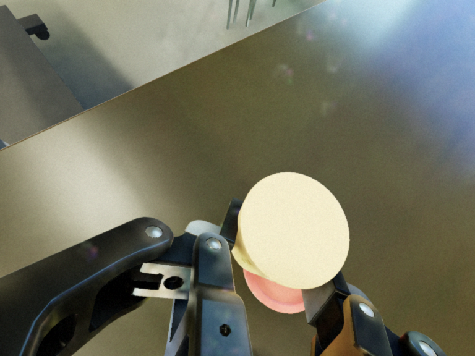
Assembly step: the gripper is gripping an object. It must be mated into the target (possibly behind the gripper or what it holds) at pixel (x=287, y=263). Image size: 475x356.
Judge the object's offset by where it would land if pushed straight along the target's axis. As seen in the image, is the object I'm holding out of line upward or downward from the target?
upward

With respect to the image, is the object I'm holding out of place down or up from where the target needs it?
up

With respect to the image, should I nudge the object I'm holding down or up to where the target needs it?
down

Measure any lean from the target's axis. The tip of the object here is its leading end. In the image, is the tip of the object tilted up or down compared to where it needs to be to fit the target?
down

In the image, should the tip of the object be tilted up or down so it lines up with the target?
up

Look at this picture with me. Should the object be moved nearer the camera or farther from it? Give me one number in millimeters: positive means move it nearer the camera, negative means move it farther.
-17.0 mm

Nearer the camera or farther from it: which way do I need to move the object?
Farther from it.

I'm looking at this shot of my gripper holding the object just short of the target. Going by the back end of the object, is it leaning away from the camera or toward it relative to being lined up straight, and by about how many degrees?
Away from the camera, 2.0°

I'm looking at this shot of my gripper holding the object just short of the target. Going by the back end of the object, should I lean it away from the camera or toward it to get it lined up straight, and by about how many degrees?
Toward the camera, 2.0°
